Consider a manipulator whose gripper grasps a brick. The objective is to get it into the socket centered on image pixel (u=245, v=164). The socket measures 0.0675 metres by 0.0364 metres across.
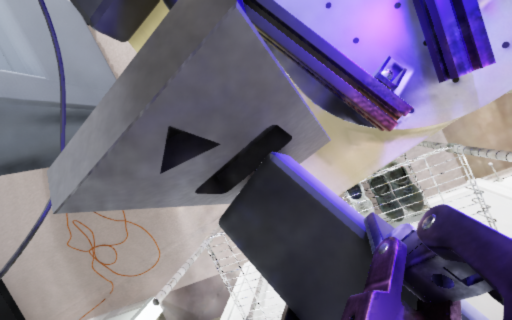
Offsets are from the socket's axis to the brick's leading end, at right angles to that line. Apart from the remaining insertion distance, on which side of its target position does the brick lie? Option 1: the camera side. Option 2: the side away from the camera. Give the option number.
2
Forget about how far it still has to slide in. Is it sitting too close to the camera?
No
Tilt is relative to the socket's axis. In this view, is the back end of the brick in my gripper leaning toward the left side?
No
